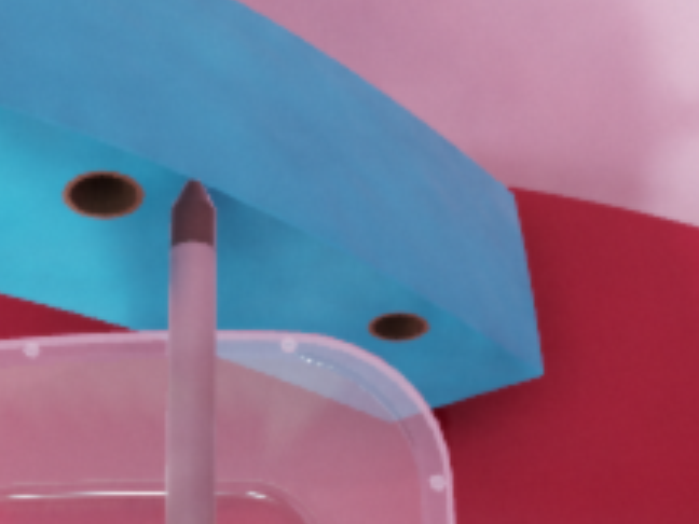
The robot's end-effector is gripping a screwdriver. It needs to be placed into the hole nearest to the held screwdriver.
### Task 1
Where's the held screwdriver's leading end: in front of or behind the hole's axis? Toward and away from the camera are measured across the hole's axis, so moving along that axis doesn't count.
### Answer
in front
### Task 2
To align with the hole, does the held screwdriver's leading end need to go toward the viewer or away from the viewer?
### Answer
away
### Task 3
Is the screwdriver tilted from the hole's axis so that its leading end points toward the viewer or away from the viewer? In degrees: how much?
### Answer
7° toward
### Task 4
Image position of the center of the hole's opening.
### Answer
(103, 195)
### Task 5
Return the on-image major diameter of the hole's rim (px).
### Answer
68
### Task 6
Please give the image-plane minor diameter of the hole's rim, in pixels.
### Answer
40
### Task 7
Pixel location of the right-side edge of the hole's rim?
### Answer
(137, 196)
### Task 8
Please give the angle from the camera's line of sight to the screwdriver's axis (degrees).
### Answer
57
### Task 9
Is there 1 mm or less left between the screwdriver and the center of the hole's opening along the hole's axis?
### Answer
yes
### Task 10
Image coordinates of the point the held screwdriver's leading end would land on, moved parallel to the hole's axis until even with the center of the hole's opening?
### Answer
(193, 177)
